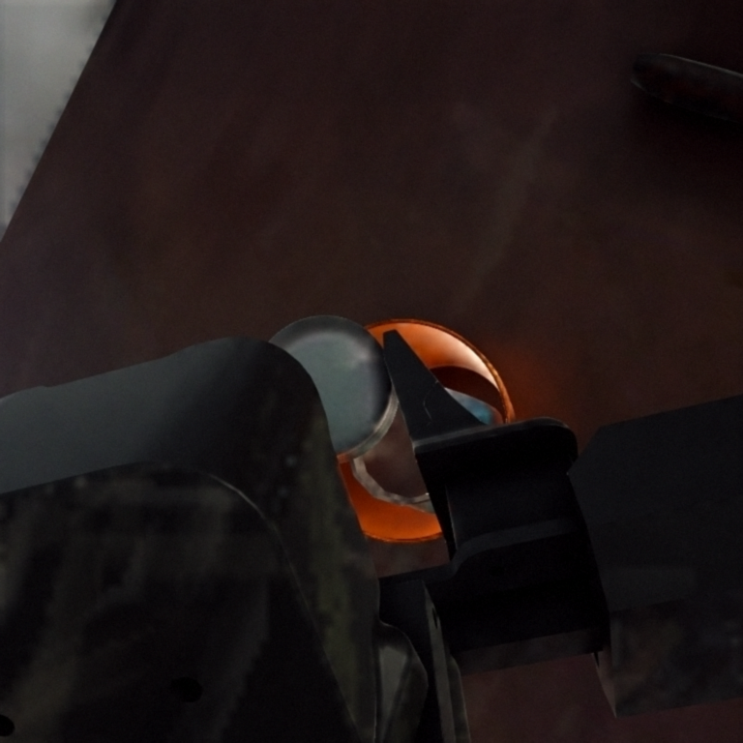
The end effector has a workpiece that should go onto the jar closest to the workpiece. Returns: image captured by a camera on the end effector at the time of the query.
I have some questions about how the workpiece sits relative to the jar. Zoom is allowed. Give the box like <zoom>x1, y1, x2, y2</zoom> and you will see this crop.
<zoom>210, 150, 580, 520</zoom>
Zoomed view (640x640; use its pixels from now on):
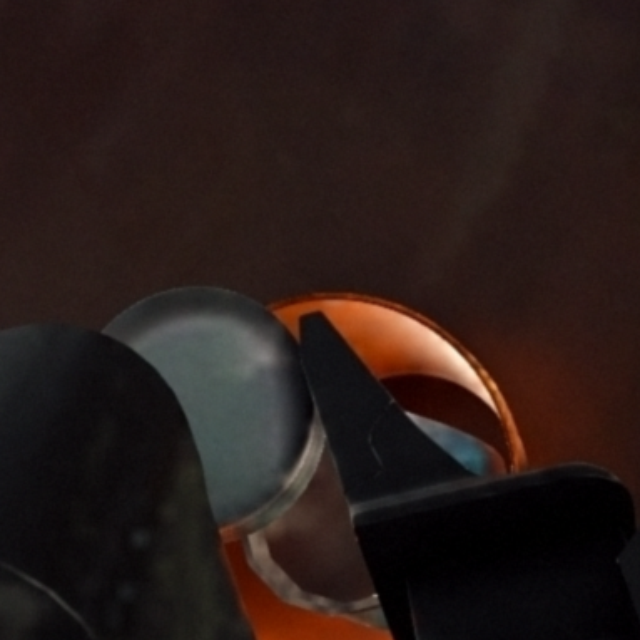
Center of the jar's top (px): (329, 513)
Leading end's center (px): (206, 423)
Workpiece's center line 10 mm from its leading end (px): (191, 409)
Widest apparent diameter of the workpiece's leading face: 244 px
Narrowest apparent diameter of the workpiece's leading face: 228 px
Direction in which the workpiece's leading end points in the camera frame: [0.19, 0.26, 0.95]
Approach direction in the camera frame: [0.33, 0.09, 0.94]
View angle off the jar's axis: 16 degrees
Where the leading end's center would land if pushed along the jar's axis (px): (233, 427)
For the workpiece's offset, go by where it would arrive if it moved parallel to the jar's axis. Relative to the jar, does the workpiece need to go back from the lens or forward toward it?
Forward toward the lens, 19 mm.
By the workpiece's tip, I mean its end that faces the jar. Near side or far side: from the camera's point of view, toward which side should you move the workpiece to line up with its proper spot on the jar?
Near side
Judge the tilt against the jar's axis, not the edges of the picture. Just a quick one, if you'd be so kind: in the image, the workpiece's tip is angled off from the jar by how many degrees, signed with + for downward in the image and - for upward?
+10°
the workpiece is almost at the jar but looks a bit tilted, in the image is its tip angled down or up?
its tip is angled down.
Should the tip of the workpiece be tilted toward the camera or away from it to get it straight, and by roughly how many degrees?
Toward the camera, 7°
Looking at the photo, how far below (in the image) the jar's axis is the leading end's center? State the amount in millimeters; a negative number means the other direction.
-15
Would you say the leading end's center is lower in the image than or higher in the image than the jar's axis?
Higher
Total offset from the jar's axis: 24 mm
